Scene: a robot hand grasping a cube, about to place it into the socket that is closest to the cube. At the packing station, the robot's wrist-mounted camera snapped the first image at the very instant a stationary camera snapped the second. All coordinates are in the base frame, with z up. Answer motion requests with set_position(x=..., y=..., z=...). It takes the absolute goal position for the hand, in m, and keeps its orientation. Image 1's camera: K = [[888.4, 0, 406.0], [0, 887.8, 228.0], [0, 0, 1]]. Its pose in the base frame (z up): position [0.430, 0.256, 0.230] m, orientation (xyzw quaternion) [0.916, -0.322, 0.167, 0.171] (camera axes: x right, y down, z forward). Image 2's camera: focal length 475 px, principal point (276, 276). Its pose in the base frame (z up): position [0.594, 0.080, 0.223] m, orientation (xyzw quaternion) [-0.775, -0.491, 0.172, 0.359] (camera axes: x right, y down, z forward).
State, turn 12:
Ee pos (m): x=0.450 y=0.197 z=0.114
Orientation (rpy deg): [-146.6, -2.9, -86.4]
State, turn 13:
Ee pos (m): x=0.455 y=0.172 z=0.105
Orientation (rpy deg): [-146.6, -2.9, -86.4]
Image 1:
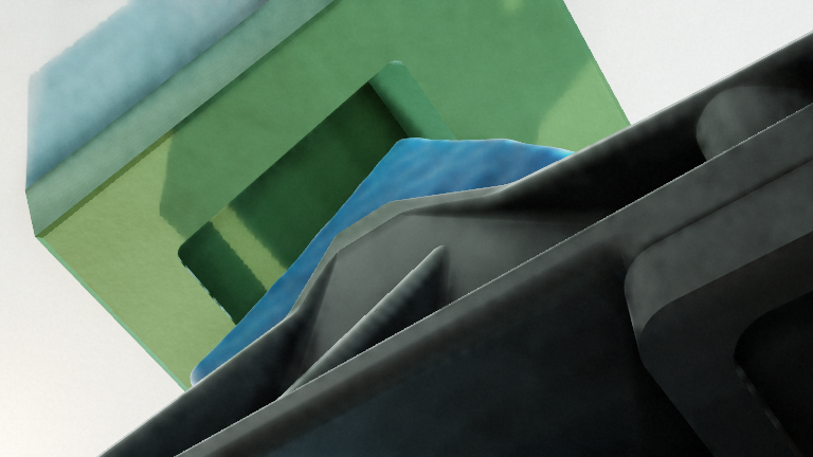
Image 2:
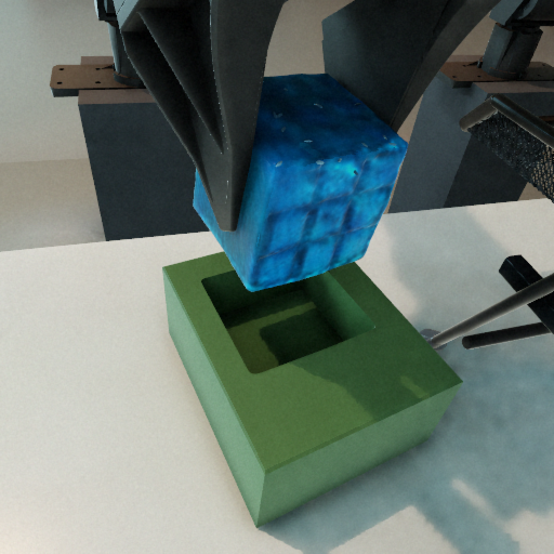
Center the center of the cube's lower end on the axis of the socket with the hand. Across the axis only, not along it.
set_position(x=0.468, y=0.173, z=0.105)

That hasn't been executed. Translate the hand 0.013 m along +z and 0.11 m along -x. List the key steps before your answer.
Now at x=0.455 y=0.172 z=0.105
Move by x=-0.110 y=0.000 z=0.013
x: 0.455 - 0.110 = 0.345
y: 0.172 + 0.000 = 0.172
z: 0.105 + 0.013 = 0.118
Answer: set_position(x=0.345, y=0.172, z=0.118)
